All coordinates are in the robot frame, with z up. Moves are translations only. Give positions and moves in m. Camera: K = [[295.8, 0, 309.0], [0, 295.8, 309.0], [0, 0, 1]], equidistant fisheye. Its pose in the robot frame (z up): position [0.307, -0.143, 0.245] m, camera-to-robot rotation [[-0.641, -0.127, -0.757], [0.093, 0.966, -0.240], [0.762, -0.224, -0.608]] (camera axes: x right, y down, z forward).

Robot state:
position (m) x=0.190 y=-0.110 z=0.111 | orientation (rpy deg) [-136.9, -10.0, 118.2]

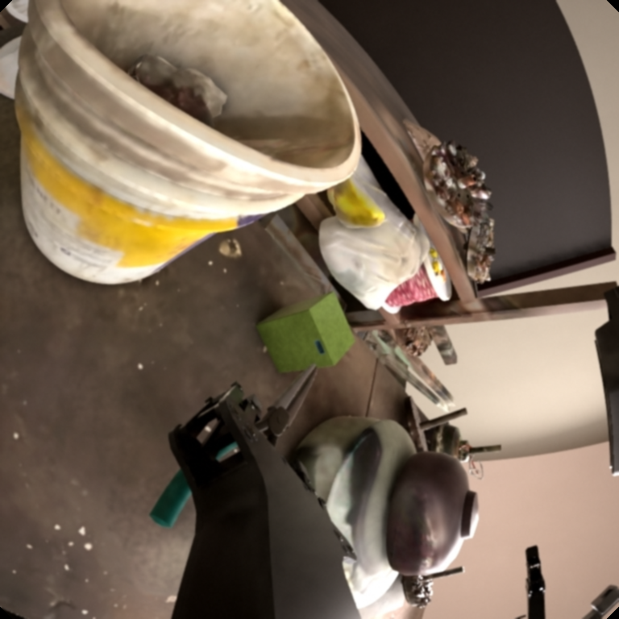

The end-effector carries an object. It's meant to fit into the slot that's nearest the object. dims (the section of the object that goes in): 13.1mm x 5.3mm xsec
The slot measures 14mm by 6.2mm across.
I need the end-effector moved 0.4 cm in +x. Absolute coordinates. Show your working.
Now at x=0.190 y=-0.110 z=0.111
Move by x=0.004 y=0.000 z=0.000
x: 0.190 + 0.004 = 0.194
y: -0.110 + 0.000 = -0.110
z: 0.111 + 0.000 = 0.111
Final answer: x=0.194 y=-0.110 z=0.111
